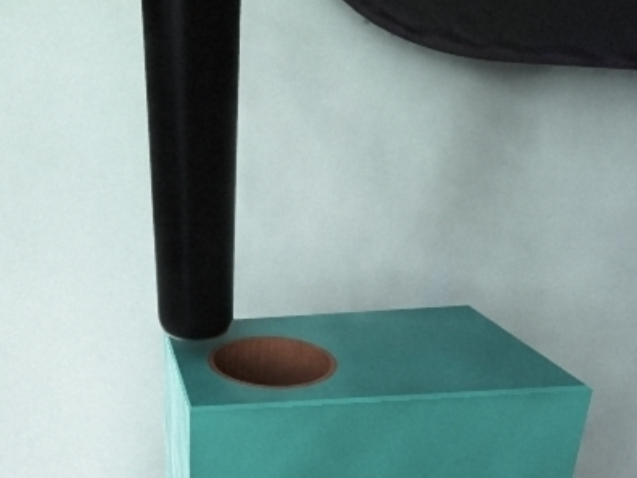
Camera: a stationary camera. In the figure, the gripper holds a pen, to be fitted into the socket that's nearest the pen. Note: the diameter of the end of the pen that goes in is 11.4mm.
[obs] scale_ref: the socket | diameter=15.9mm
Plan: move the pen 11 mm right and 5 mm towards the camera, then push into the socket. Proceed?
Yes. It's already straight, so go ahead.
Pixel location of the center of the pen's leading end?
[195, 335]
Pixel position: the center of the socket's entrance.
[270, 360]
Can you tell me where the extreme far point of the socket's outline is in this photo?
[268, 338]
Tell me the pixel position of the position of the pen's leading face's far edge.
[197, 323]
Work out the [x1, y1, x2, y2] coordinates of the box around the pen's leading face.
[162, 323, 229, 347]
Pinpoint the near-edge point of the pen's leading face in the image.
[193, 347]
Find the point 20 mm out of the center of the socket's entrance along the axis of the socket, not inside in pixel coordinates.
[276, 222]
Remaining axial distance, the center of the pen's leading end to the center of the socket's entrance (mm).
1 mm
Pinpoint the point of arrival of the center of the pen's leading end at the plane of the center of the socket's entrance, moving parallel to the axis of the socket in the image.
[195, 344]
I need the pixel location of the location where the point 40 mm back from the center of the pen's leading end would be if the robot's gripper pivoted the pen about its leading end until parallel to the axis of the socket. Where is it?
[195, 51]
